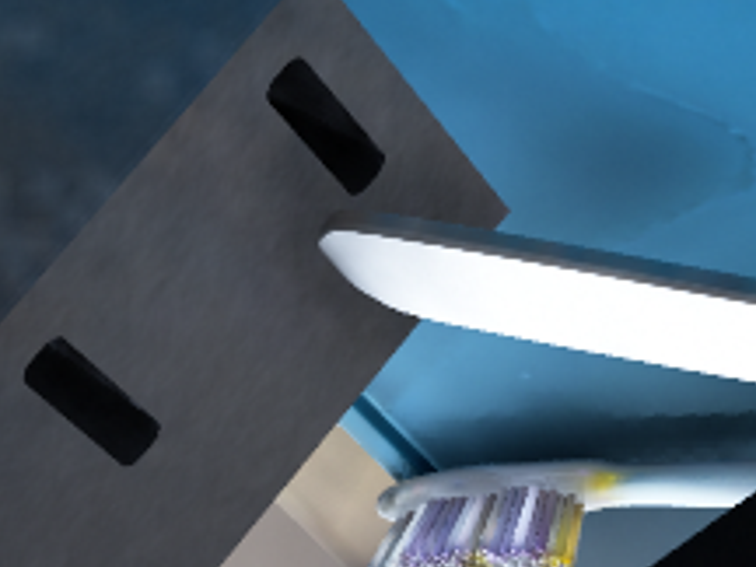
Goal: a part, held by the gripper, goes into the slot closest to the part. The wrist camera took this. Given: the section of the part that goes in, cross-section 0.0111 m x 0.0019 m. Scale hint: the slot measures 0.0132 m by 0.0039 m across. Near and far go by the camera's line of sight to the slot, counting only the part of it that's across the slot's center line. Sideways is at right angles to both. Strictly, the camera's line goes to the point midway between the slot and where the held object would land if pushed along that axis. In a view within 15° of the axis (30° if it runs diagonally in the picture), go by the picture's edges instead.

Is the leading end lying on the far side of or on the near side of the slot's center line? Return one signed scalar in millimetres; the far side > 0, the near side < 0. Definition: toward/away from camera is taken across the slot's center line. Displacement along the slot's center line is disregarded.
3.1

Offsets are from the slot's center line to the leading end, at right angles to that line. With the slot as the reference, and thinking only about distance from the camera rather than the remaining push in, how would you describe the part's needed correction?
Closer to the camera

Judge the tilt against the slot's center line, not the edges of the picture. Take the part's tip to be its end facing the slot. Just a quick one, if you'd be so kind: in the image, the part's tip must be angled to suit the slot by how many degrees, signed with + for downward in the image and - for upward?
-14°

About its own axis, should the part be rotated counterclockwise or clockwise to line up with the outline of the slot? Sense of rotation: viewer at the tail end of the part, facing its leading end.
counterclockwise

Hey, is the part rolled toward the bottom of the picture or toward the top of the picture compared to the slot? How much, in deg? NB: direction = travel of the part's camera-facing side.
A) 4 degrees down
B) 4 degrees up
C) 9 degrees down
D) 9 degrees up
B
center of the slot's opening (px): (327, 128)
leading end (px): (333, 253)
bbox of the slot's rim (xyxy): [266, 58, 384, 194]
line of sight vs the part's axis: 45 degrees
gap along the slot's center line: 3.5 mm
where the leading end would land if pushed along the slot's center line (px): (303, 236)
